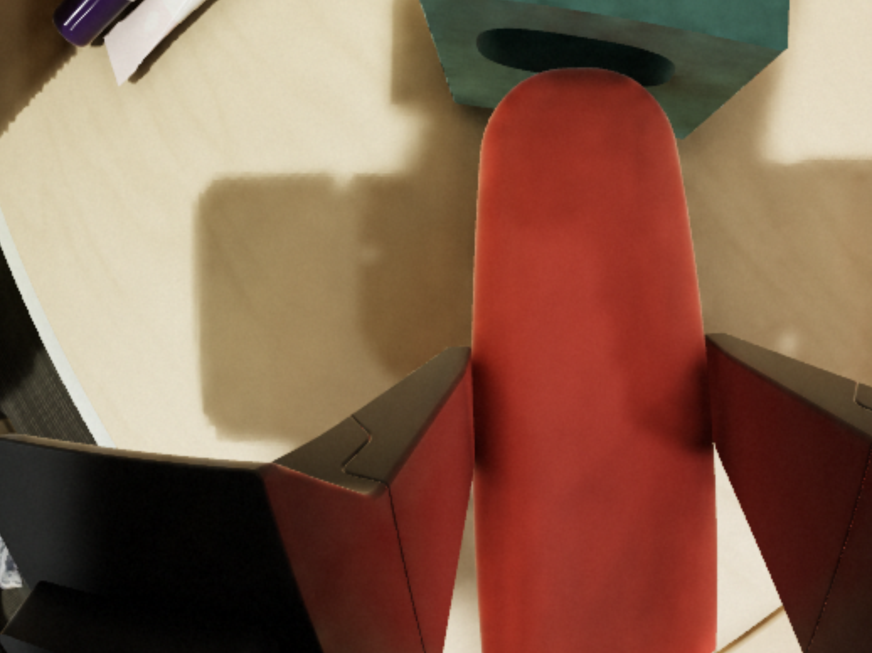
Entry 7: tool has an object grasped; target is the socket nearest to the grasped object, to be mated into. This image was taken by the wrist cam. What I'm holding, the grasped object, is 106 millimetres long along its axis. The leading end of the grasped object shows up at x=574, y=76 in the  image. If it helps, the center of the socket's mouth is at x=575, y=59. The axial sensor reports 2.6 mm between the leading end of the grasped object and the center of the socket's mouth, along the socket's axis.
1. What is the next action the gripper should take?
Swing the object's back end 11° left and 4° to the far side, pivoting on its leading end. Move the object 2.2 mm to the near side. Then slide it straight in.
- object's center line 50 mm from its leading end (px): x=589, y=356
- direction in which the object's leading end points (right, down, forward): [-0.04, -0.98, 0.17]
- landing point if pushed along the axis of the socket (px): x=576, y=63
